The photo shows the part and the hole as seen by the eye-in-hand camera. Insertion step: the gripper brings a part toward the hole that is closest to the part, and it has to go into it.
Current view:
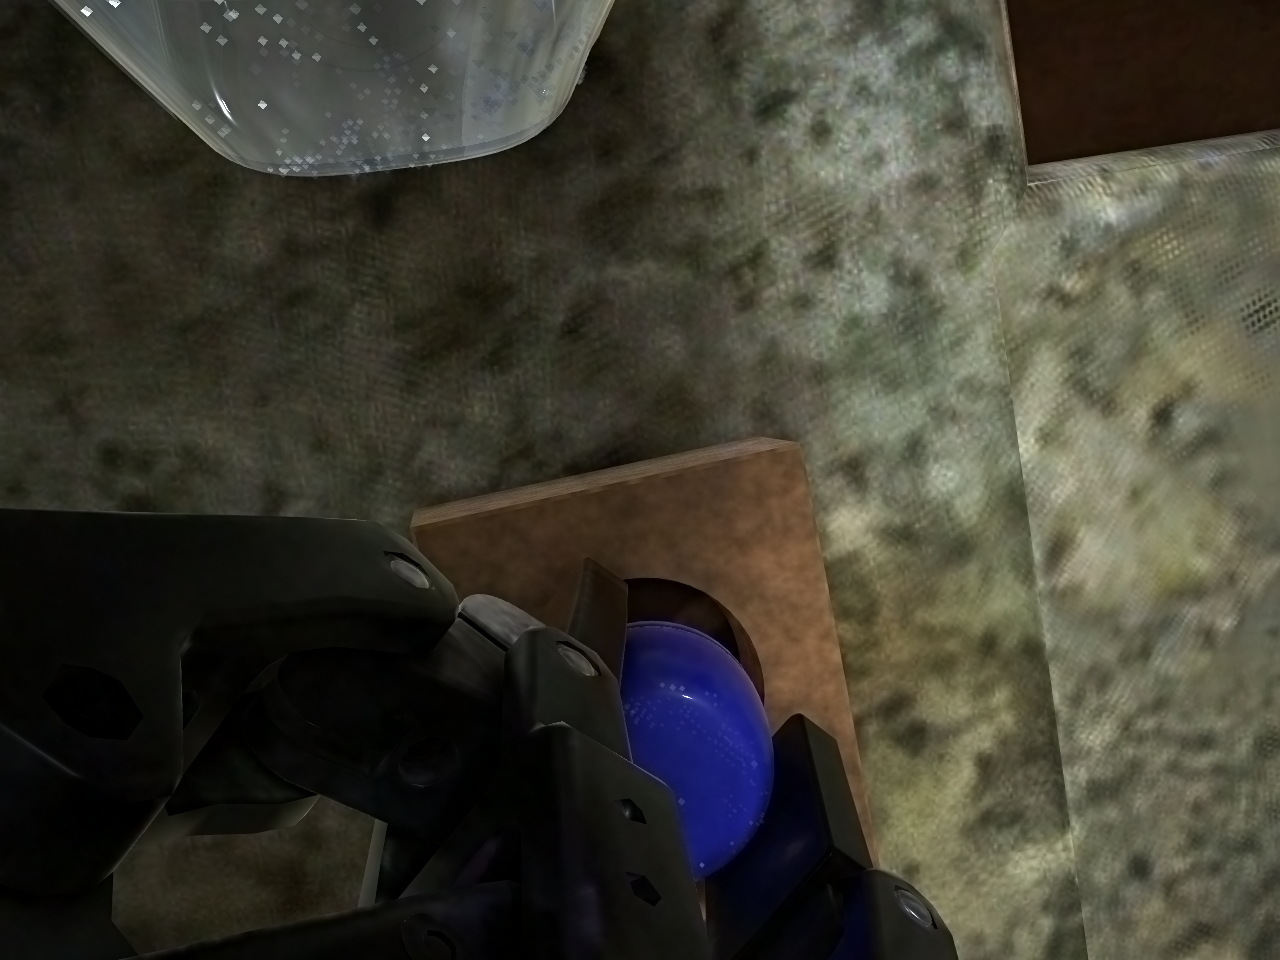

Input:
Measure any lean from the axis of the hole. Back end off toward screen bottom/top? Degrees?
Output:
Toward screen bottom, 7.6°

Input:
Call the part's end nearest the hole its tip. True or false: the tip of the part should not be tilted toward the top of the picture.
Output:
True

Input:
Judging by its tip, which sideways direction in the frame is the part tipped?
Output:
Right

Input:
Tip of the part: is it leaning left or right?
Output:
Right.

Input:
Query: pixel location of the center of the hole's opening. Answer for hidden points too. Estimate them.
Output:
(643, 702)

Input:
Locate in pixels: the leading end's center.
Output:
(651, 715)

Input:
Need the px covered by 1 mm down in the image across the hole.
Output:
6.8

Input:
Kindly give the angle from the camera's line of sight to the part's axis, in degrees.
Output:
23.0°

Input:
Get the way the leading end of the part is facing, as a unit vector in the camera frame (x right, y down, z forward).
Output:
[0.01, -0.21, 0.98]

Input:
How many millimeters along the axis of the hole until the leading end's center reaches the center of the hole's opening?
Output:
7.4 mm

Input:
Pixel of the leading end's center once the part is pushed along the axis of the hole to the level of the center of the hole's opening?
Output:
(643, 702)

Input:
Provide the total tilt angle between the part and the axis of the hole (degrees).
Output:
12.2°

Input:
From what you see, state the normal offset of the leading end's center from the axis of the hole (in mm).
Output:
0.1 mm
